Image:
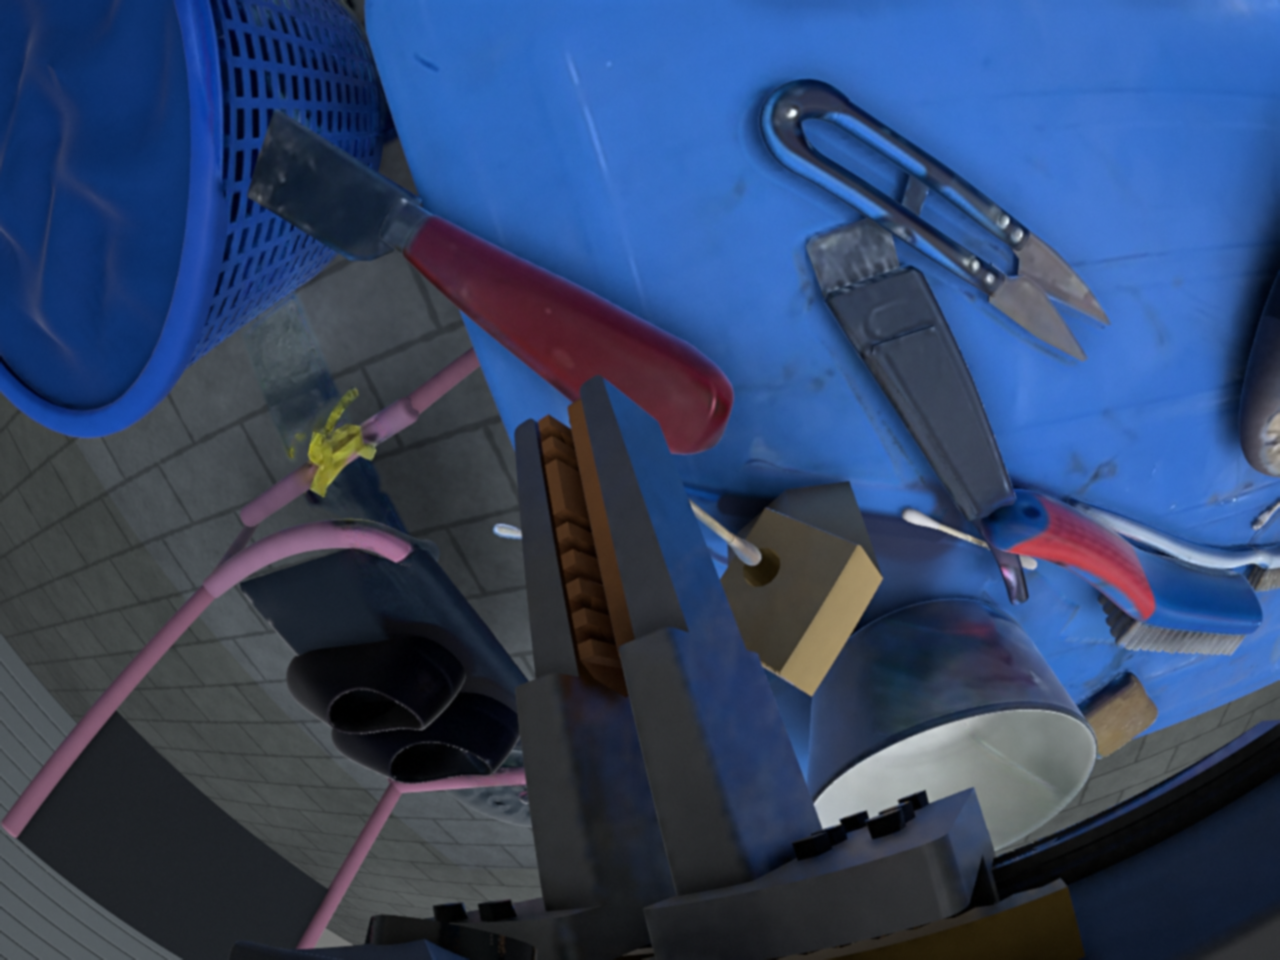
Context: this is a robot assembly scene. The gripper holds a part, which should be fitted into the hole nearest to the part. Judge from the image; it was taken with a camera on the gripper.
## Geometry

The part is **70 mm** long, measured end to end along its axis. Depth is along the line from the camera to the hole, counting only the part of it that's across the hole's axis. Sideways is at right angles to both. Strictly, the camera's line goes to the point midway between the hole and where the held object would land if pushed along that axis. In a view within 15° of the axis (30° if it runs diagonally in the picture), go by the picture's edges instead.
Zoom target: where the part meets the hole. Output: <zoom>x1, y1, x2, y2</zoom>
<zoom>690, 480, 850, 640</zoom>
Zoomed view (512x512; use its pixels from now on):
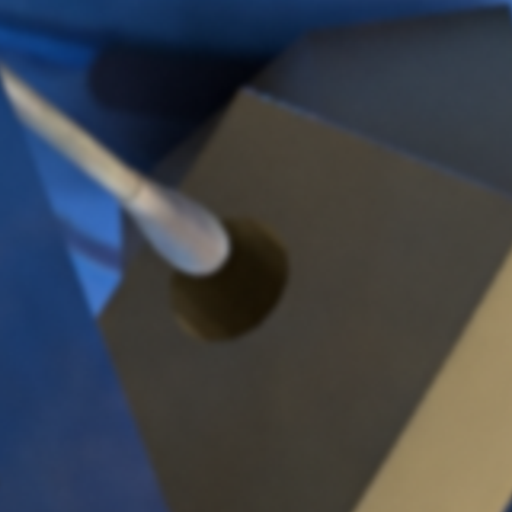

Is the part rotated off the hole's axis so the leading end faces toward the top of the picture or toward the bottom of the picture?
up

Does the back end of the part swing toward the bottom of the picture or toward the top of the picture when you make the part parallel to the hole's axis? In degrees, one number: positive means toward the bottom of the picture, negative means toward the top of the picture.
-3

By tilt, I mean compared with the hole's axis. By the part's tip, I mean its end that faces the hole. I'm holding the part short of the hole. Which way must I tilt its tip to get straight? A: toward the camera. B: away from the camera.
A

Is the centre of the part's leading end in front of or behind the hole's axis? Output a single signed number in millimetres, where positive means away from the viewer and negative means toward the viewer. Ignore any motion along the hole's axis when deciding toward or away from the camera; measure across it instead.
-2

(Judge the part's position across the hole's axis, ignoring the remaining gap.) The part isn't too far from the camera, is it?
No, it isn't.

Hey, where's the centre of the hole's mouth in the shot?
[228, 279]

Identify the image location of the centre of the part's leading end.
[210, 253]

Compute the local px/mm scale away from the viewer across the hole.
10.4

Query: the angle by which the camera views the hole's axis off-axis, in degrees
37°

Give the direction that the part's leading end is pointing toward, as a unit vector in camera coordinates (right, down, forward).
[0.53, 0.41, 0.74]

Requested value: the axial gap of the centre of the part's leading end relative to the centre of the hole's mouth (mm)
7 mm

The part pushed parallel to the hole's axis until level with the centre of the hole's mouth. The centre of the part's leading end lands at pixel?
[250, 292]
